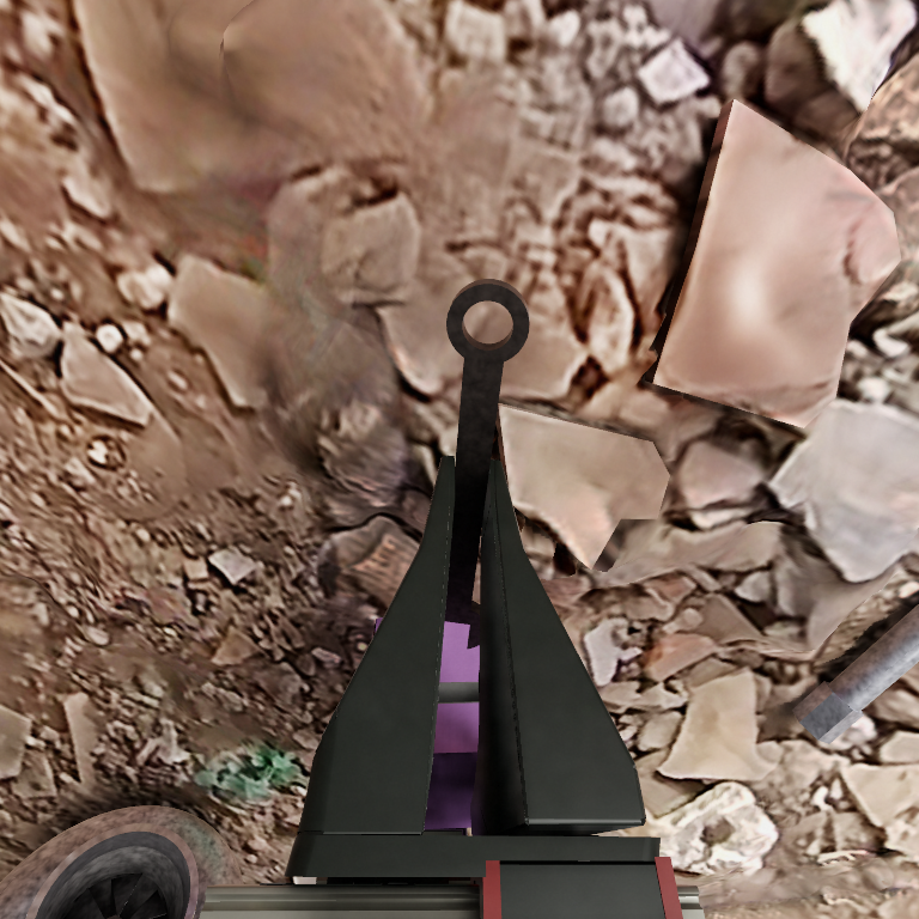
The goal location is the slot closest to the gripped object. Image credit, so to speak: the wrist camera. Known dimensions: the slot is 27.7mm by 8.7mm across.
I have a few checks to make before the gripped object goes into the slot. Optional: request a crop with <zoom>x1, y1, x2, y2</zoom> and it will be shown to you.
<zoom>260, 430, 660, 830</zoom>
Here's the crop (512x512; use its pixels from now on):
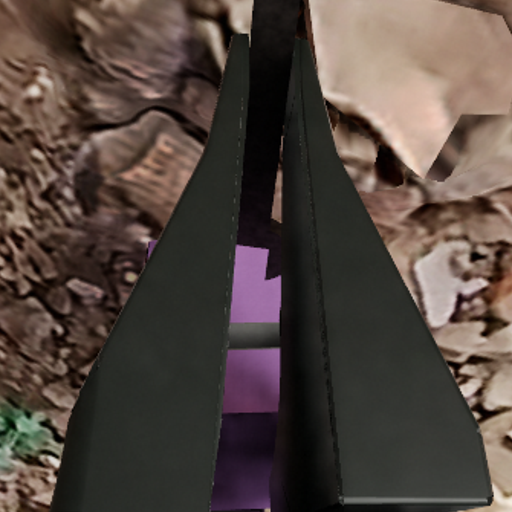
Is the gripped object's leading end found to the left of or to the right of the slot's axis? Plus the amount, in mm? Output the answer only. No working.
2 mm right
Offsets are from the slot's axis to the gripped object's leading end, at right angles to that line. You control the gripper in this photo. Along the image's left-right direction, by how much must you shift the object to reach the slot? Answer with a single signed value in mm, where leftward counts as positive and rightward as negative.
+2 mm
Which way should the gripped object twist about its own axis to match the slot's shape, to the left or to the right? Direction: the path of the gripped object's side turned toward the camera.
Right
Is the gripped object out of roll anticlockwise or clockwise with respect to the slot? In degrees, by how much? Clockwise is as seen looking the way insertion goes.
8.4 degrees clockwise
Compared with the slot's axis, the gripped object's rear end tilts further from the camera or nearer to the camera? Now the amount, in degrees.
13.4 degrees nearer
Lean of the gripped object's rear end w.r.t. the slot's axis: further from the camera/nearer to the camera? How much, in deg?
13.4 degrees nearer
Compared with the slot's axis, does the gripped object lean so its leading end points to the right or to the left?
Left
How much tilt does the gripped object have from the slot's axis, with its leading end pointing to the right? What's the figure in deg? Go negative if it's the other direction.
-2.8
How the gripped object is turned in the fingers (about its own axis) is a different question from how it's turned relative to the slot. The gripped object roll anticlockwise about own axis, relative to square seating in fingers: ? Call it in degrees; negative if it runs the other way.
-7.2
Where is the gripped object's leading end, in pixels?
[247, 271]
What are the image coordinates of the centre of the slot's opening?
[237, 336]
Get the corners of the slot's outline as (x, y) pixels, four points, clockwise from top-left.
[189, 325], [284, 323], [286, 347], [187, 349]
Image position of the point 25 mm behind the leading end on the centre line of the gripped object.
[253, 210]
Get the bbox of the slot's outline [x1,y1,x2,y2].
[187, 323, 286, 349]
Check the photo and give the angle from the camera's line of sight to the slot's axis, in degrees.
43.8
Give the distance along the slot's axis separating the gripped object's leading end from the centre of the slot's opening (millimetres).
23
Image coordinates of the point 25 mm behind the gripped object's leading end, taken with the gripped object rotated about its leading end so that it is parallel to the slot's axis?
[249, 194]
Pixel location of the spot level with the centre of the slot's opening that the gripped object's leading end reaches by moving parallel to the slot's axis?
[245, 335]
